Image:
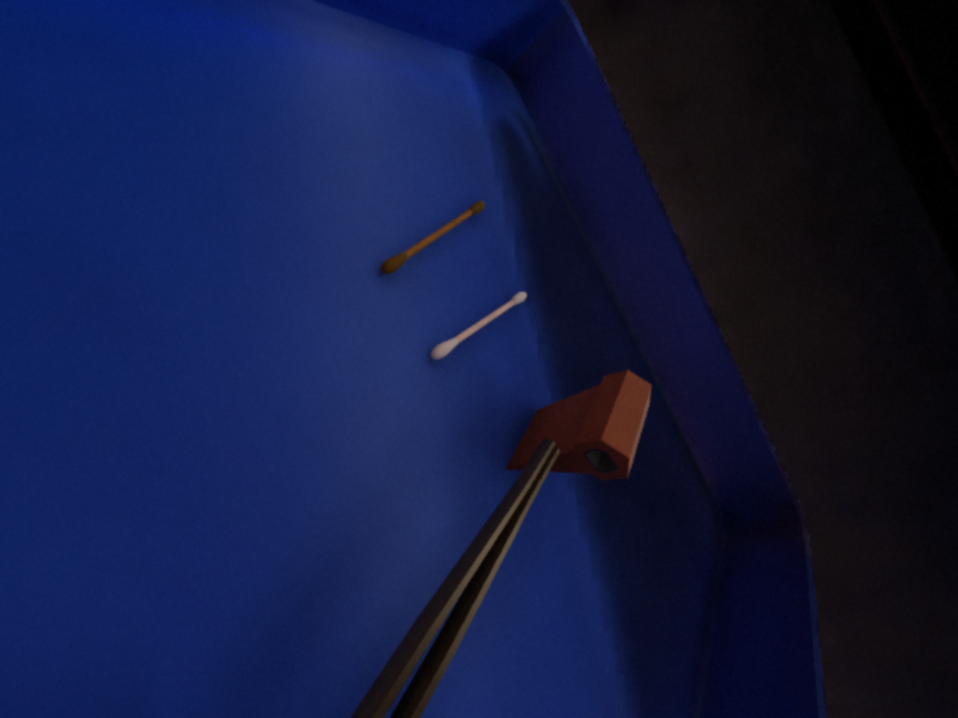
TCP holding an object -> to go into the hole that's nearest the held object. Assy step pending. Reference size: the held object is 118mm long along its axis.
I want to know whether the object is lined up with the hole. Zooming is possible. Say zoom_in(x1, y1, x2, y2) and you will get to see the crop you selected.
zoom_in(490, 360, 690, 560)
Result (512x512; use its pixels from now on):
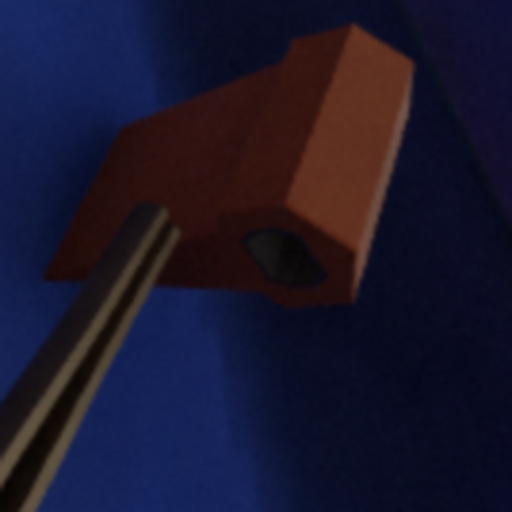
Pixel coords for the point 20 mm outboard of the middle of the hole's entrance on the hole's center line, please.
x=232, y=399
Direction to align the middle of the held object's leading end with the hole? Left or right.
Right
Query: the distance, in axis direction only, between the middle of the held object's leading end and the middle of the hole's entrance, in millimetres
6.0 mm
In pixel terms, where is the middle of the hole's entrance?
x=283, y=258
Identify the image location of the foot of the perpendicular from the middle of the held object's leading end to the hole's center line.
x=269, y=297
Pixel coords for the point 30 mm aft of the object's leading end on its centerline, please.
x=29, y=432
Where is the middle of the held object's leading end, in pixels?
x=156, y=220
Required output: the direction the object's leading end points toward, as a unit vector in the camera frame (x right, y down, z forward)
[0.54, -0.55, 0.64]
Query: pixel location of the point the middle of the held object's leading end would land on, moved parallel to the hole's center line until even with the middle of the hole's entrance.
x=173, y=185
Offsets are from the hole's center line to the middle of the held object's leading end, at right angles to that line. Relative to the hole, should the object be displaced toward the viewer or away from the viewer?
Away from the viewer
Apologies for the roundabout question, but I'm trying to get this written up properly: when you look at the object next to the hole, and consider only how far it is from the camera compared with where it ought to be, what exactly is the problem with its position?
It's too close to the camera
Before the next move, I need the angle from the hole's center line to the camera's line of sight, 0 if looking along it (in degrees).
52 deg
